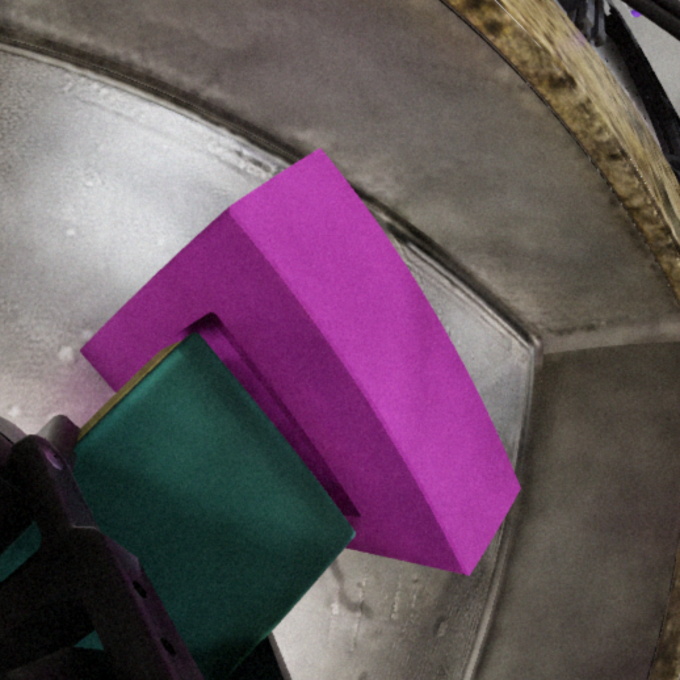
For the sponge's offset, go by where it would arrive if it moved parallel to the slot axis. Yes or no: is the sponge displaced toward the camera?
Yes

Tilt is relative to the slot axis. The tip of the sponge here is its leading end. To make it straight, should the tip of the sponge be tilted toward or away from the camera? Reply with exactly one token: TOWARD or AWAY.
AWAY

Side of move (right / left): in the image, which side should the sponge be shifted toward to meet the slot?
Left

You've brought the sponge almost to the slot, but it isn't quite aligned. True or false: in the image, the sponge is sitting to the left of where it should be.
False

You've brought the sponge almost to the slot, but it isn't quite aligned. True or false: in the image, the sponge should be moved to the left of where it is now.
True
